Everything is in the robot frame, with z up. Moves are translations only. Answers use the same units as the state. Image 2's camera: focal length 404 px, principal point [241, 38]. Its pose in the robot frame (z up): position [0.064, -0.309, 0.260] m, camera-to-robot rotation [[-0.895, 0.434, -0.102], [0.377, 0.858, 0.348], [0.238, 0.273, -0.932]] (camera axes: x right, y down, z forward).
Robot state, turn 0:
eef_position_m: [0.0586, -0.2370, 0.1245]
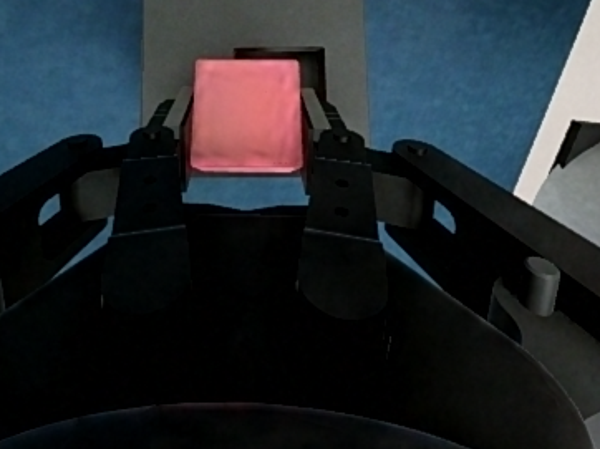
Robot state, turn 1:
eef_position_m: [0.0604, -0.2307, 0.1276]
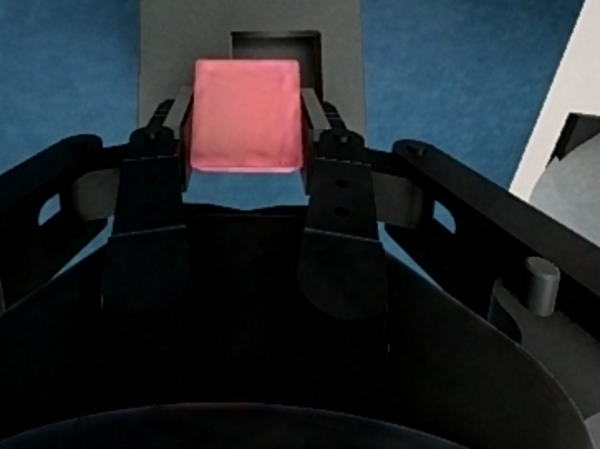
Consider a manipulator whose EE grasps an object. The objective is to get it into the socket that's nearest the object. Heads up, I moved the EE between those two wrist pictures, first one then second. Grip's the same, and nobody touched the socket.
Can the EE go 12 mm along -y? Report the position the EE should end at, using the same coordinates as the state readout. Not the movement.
[0.0604, -0.2427, 0.1276]
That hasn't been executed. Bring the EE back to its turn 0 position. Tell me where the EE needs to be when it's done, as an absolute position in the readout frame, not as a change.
[0.0586, -0.2370, 0.1245]
